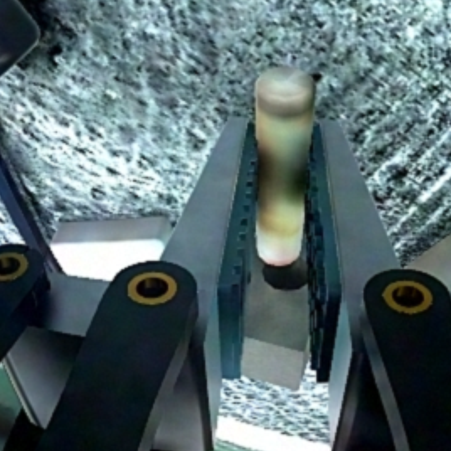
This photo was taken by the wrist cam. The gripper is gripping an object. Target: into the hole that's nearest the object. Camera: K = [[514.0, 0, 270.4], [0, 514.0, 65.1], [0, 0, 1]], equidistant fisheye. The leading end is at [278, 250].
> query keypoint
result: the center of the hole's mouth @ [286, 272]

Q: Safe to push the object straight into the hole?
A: Not yet. Tilt the object's tail end 8 degrees further from the camera, pivoting on its leading end. Move the object 2.7 mm to the right and 6.7 mm nearer to the camera. Then push it straight in.

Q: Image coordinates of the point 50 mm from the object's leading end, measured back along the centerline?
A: [284, 122]

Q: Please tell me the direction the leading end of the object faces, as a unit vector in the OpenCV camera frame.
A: [-0.01, 0.81, 0.58]

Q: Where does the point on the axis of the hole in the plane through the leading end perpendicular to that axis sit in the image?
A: [287, 267]

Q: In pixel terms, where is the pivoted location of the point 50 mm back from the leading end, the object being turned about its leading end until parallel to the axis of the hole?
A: [285, 103]

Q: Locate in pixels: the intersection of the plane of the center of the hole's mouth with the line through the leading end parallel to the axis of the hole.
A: [278, 254]
